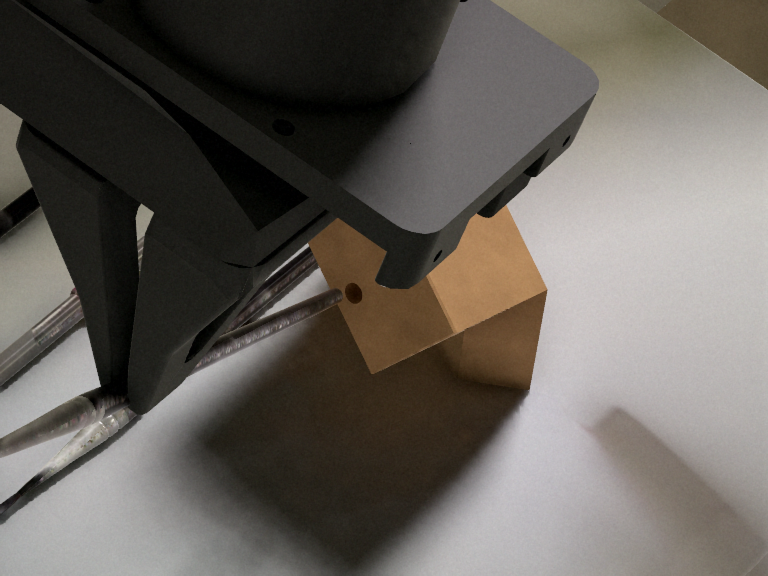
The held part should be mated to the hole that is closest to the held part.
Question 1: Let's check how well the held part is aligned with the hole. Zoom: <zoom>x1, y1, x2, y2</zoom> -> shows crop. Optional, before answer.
<zoom>220, 190, 410, 380</zoom>
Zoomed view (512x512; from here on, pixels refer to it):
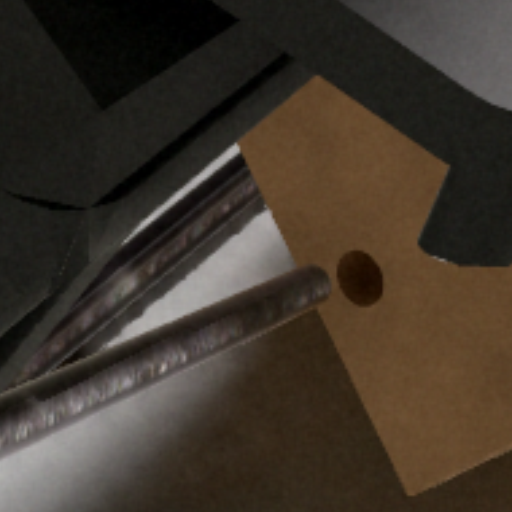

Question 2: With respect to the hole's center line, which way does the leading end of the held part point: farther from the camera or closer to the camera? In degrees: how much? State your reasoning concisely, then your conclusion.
If it were straight, the held part would be seen about 42° from end-on
It's seen about 25° from end-on
Its tail end leans 42 - 25 = 17° closer to the camera, so its leading end points farther from the camera
Answer: 17° farther

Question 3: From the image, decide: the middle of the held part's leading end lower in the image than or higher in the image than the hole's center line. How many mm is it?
1.1 mm higher

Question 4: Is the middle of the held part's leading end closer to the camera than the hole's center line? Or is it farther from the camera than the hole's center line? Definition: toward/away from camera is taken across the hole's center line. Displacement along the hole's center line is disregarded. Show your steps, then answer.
Leading end at (318, 282), hole at (360, 278)
Gap along the axis ≈ 7.3 mm
Pushed straight in, it lands at (370, 259)
Its miss has a component of 16.6 px closer to the camera
Scale that way ≈ 8.57 px/mm
Offset = 16.6 / 8.57 = 1.9 mm
Answer: Closer
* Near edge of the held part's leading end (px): (336, 274)
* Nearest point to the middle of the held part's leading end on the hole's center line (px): (308, 300)
